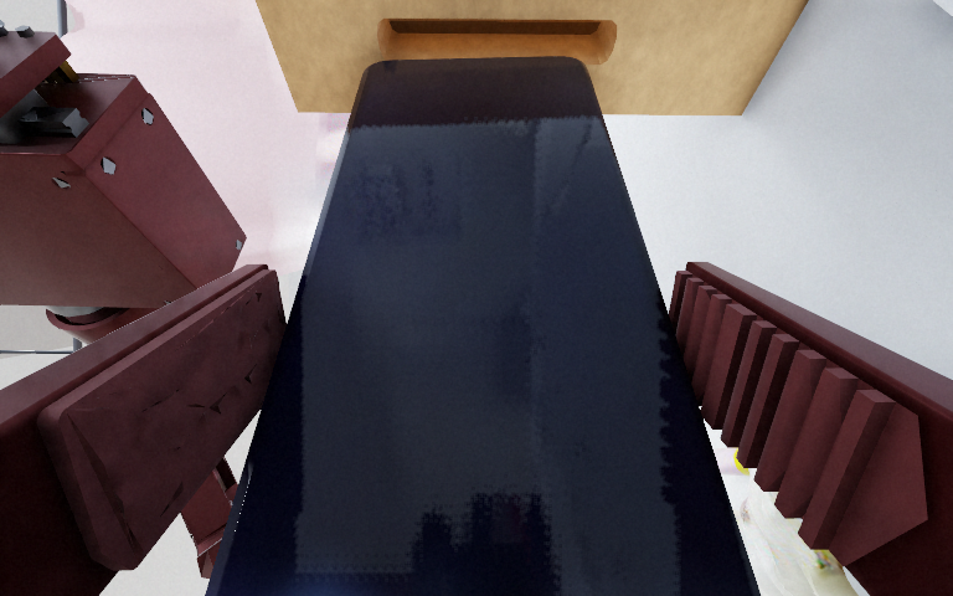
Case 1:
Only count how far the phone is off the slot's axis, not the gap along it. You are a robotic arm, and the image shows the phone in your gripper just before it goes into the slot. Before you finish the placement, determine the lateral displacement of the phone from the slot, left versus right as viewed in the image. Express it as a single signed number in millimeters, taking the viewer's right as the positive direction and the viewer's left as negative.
-7.7 mm
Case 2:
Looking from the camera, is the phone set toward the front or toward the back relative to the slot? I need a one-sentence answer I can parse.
It is set toward the back.
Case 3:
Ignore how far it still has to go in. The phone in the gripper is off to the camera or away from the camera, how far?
Away from the camera, 5.1 mm.
